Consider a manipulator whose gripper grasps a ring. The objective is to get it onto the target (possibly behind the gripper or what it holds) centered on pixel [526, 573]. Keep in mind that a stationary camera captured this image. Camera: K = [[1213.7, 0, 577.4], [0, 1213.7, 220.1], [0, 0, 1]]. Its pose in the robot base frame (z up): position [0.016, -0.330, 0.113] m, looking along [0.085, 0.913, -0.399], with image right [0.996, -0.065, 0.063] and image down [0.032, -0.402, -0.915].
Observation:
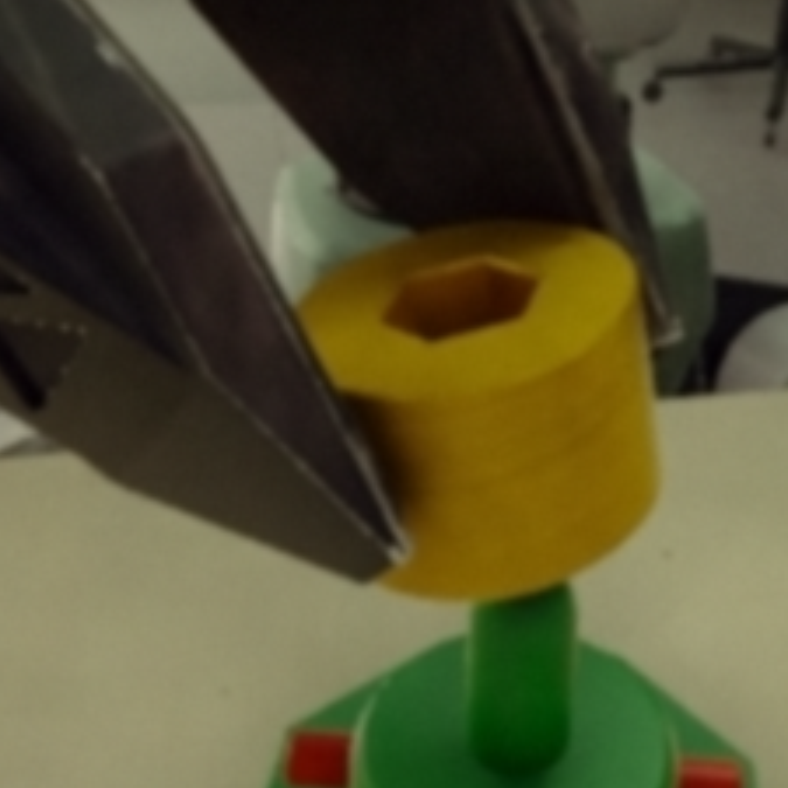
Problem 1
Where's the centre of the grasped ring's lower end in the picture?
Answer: [497, 486]

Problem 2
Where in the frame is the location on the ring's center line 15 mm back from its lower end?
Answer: [464, 320]

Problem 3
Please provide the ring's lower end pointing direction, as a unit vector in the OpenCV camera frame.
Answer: [0.13, 0.90, 0.41]

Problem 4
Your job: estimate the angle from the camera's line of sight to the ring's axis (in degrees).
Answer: 54 degrees

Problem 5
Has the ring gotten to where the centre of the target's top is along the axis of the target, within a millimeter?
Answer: No

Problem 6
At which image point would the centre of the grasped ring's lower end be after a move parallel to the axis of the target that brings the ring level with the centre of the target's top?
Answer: [494, 560]

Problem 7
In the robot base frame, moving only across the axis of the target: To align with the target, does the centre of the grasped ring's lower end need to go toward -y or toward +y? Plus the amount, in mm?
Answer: -y, 1.6 mm

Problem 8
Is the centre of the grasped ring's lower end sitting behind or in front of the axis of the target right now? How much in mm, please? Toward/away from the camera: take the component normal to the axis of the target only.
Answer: Behind, 1.5 mm

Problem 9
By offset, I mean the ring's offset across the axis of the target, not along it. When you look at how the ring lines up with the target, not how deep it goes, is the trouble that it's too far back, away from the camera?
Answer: Yes

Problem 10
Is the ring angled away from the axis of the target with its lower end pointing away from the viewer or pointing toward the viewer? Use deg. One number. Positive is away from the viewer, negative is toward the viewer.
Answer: 1

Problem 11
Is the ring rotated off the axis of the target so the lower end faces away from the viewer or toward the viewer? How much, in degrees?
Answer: Away, 1 degree

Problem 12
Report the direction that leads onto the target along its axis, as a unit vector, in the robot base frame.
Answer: [0.00, 0.00, -1.00]

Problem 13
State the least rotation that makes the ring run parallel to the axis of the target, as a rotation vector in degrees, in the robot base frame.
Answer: [0, 11, 0]

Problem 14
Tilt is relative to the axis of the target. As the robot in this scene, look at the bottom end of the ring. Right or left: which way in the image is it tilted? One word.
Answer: right

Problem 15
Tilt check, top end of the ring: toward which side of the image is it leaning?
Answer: Left

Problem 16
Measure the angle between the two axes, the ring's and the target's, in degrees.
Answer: 11 degrees
